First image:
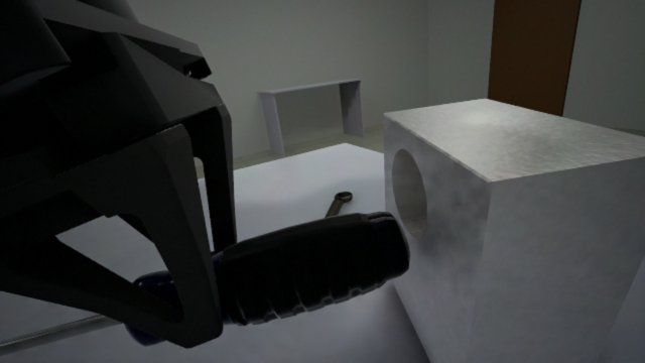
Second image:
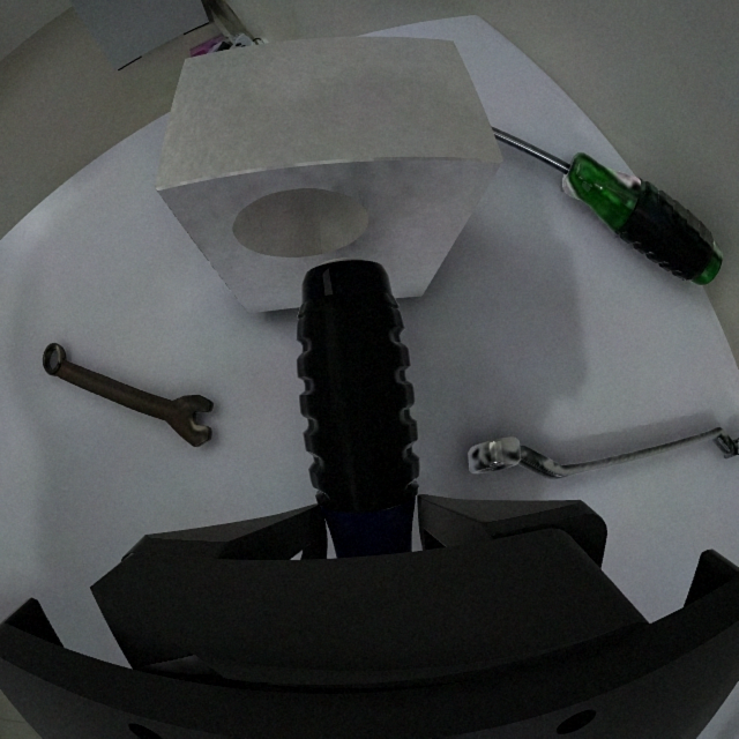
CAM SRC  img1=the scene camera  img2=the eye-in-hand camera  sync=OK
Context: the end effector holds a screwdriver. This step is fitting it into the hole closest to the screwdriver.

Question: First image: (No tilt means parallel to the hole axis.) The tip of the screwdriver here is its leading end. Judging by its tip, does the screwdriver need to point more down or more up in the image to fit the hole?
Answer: down
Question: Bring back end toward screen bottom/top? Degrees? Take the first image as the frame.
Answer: Toward screen top, 6°
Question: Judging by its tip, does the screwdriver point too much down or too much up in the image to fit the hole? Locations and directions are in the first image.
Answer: up
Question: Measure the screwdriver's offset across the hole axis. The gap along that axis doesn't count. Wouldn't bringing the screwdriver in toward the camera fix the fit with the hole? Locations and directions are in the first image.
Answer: No
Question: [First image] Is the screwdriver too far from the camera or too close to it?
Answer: Too close to the camera, by 1.5 mm.
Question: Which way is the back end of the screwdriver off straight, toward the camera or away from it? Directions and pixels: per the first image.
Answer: Away from the camera, by 4°.
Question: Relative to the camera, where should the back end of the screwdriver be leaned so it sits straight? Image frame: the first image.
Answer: Toward the camera
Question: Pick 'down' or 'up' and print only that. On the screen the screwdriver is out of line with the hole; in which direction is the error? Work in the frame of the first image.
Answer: down
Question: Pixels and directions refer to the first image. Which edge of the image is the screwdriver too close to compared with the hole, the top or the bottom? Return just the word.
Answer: bottom
